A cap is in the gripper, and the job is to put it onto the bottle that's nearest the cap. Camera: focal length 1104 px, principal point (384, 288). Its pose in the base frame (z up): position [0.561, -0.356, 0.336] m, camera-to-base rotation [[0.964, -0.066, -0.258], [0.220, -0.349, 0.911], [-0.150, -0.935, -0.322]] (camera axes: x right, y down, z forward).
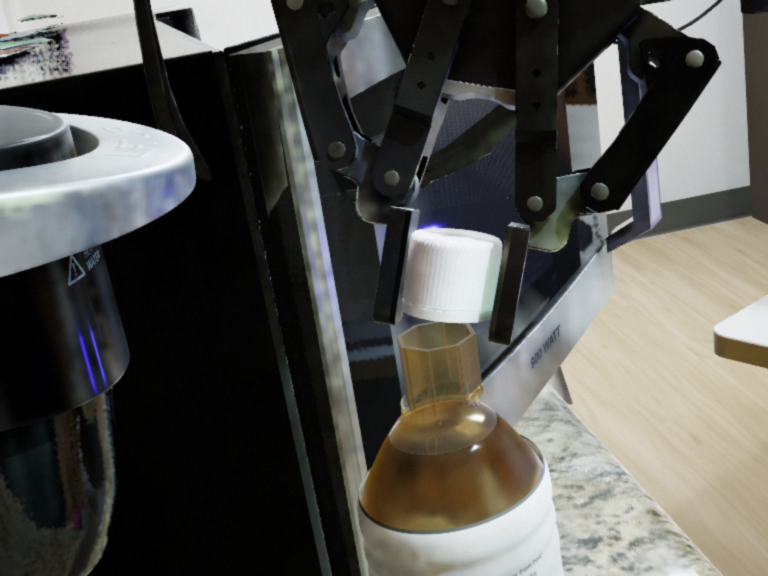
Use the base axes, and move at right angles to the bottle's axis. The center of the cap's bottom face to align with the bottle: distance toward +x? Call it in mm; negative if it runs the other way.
-4
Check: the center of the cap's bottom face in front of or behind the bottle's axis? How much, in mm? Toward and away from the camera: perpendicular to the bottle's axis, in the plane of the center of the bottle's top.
Behind, 2 mm
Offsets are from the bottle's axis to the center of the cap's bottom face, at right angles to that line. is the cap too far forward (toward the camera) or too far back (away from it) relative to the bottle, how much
too far back, 2 mm
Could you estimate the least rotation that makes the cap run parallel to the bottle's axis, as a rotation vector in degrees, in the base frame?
[9, -11, 0]
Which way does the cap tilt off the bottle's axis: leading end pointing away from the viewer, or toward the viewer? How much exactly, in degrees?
Toward, 7 deg
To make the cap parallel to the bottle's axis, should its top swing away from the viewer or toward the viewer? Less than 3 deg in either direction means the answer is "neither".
Toward
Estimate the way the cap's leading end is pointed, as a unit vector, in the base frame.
[-0.18, -0.16, -0.97]
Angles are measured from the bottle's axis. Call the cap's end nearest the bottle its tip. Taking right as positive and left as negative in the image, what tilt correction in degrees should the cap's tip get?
12°
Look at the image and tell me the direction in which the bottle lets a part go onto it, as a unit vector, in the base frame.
[0.00, 0.00, -1.00]
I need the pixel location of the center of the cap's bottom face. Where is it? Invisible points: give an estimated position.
(448, 311)
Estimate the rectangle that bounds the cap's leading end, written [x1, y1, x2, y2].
[401, 300, 495, 323]
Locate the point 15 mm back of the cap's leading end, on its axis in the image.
(452, 265)
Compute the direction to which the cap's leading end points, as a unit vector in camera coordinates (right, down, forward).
[-0.07, 0.98, 0.21]
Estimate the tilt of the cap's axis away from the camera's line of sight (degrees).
77 deg
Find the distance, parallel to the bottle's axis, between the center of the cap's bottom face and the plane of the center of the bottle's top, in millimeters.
6 mm
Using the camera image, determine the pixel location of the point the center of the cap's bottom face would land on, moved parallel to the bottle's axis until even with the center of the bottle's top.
(451, 330)
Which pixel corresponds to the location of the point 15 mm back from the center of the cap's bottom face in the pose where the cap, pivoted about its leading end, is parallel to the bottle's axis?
(442, 267)
